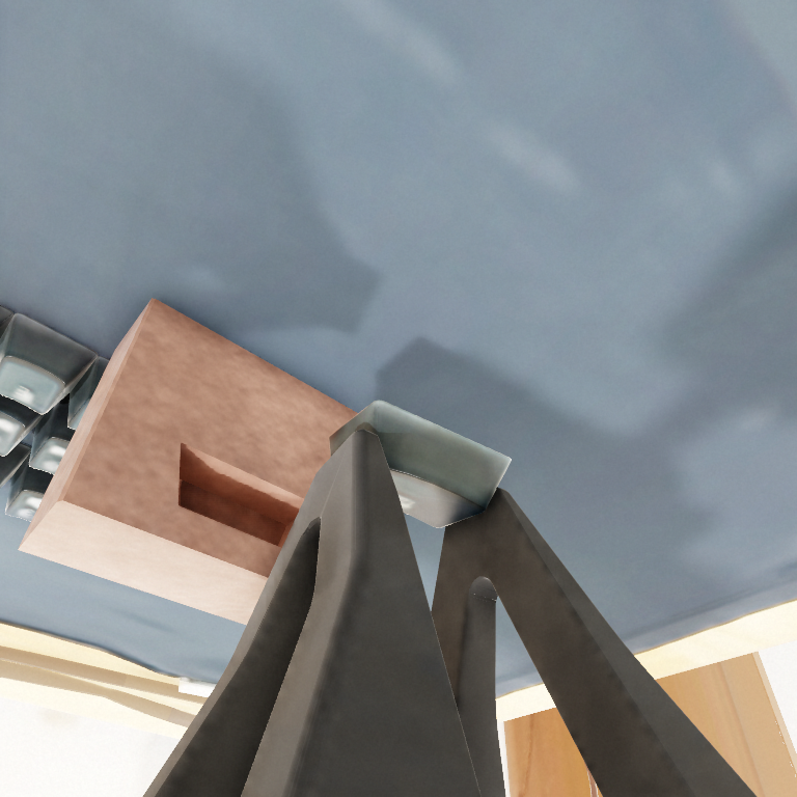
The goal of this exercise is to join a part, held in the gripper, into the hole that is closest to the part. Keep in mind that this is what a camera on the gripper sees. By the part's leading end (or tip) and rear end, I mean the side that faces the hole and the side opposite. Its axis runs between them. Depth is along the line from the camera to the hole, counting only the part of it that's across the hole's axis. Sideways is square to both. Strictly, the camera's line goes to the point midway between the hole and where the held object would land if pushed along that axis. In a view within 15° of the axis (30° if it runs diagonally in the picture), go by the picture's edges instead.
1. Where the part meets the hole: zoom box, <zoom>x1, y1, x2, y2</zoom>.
<zoom>130, 337, 590, 797</zoom>
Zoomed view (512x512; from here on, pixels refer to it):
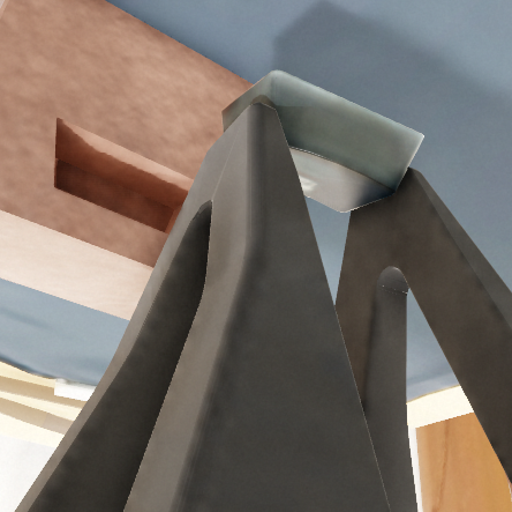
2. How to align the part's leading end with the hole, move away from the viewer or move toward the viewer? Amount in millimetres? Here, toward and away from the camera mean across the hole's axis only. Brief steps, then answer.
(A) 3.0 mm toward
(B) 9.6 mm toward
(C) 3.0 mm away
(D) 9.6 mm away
Leading end at (288,167), hole at (129,183)
Gap along the axis ≈ 22.3 mm
Pushed straight in, it lands at (208,220)
Its miss has a component of 42.6 px away from the viewer
Scale that way ≈ 4.43 px/mm
Offset = 42.6 / 4.43 = 9.6 mm
Answer: B
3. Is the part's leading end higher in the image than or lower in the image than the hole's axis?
Lower
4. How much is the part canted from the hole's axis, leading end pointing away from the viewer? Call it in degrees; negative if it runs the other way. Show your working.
If it were straight, the part would be seen about 51° from end-on
It's seen about 38° from end-on
Its rear end leans 51 - 38 = 13° toward the viewer, so its leading end points away from the viewer
Answer: 13
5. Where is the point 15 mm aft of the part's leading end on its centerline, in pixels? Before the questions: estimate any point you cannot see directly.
(341,134)
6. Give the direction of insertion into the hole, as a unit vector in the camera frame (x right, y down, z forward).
[-0.65, 0.51, 0.56]
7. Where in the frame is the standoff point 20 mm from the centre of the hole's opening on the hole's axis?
(196,128)
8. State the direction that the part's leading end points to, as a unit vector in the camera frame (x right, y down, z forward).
[-0.53, 0.42, 0.73]
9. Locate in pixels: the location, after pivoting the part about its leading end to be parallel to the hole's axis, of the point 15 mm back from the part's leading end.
(351,124)
